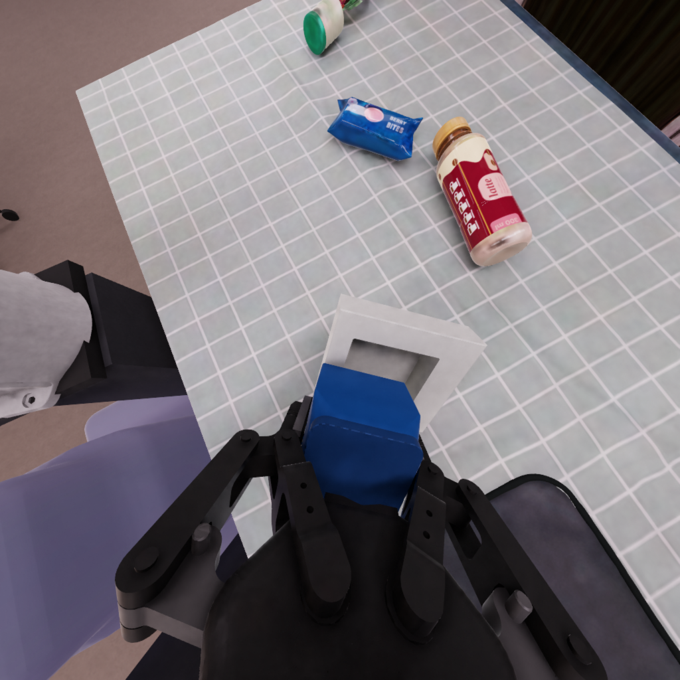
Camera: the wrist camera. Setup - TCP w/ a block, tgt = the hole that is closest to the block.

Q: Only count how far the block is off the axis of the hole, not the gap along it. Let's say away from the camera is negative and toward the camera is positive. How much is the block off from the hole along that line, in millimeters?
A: -13.2 mm

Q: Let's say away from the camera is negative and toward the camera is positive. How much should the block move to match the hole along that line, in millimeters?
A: +13.2 mm

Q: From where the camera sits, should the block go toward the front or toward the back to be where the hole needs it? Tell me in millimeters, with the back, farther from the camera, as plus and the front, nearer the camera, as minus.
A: -13.2 mm

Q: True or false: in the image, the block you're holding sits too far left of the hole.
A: True

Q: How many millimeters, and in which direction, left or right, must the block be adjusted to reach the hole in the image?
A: 23.9 mm, right

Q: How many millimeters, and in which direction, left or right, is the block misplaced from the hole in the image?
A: 23.9 mm, left

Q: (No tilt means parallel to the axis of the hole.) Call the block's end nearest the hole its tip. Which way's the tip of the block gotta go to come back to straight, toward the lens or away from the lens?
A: Toward

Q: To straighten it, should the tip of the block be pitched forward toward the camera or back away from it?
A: The tip should be pitched forward toward the camera.

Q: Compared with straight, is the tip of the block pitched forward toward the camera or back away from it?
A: The tip is pitched back away from the camera.
